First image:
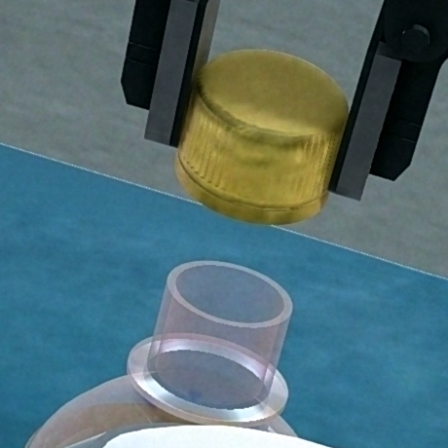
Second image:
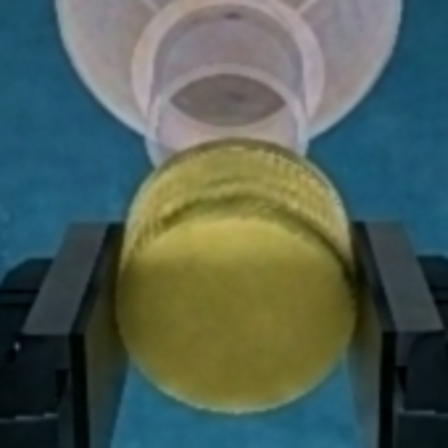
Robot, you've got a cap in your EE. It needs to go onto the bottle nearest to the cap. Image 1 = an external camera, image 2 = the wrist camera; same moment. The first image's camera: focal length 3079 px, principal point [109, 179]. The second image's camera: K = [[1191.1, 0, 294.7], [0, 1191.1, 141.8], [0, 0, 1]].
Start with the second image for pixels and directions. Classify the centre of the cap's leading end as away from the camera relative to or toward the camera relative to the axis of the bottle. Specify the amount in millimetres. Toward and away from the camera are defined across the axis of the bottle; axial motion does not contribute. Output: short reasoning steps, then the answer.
The second image: leading end at [237, 240], bottle at [227, 136]
The first image: leading end at [252, 176], bottle at [230, 293]
Let g be the gap along the axis, d the offset away from the second image's camera, and s the offset to the right in the second image
s ≈ 2.0 mm
In the second image it looks 14.3 mm out along the axis: 0.51 g + 0.86 d - 0.01 s = 14.3
In the first image it looks 22.9 mm out along the axis: 0.88 g + 0.47 d + 0.04 s = 22.9
Solving: g = 24.9 mm, d = 1.9 mm
So: away, 1.9 mm
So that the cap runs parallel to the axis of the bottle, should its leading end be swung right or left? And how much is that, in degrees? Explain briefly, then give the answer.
Leading end at [237, 240]
20 mm back along its center line: [237, 314]
If it were straight, that would be at [235, 335]
The difference has a component of 1.1 px right
At about 8.17 px/mm, that's 1.1 / 8.17 = 0.1 mm
Its rear end leans asin(0.1 / 20) = 0° that way
So: 0°
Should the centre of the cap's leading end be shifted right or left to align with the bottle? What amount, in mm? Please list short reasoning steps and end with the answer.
Leading end at [237, 240], bottle at [227, 136]
Gap along the axis ≈ 24.8 mm
Pushed straight on, it lands at [239, 147]
Its miss has a component of 13.0 px right
Scale that way ≈ 6.46 px/mm
Offset = 13.0 / 6.46 = 2.0 mm
So: left, 2.0 mm
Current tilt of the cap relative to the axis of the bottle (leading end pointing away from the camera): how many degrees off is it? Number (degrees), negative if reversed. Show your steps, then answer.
If it were straight, the cap would be seen about 36° from end-on
It's seen about 26° from end-on
Its rear end leans 36 - 26 = 10° toward the camera, so its leading end points away from the camera
So: 10
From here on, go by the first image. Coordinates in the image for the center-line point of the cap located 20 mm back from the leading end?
[273, 92]
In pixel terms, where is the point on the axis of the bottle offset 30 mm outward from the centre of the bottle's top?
[266, 159]
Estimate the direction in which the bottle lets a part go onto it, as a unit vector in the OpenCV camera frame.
[-0.22, 0.87, 0.45]
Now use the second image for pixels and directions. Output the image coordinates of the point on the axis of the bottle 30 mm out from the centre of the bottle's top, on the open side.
[222, 251]
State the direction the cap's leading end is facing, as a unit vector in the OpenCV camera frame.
[-0.04, -0.37, 0.93]
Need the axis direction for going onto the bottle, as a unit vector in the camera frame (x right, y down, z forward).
[-0.03, -0.51, 0.86]
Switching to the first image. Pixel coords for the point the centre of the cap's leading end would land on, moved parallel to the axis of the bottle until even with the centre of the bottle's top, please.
[222, 286]
